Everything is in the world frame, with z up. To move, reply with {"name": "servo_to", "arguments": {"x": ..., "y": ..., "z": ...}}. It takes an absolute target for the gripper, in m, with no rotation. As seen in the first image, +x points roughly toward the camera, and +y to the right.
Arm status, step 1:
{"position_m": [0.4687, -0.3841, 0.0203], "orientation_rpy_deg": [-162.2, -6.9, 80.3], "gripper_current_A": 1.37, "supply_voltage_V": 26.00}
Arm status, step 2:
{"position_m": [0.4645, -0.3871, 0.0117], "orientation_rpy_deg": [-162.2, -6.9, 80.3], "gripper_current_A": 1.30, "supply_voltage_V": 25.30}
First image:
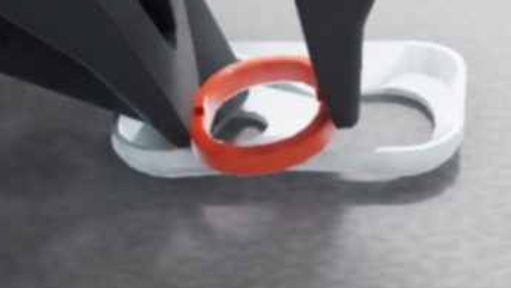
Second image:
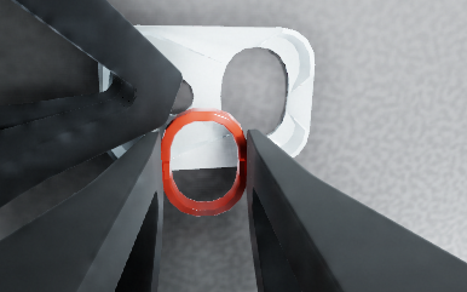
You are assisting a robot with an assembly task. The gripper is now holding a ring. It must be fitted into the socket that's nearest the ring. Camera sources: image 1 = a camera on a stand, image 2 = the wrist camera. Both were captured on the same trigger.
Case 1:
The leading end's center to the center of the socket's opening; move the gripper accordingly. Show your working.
Now at [0.4645, -0.3871, 0.0117]
Move by [-0.0139, 0.0050, -0.0031]
x: 0.4645 - 0.0139 = 0.4506
y: -0.3871 + 0.0050 = -0.3821
z: 0.0117 - 0.0031 = 0.0086
Answer: {"name": "servo_to", "arguments": {"x": 0.4506, "y": -0.3821, "z": 0.0086}}
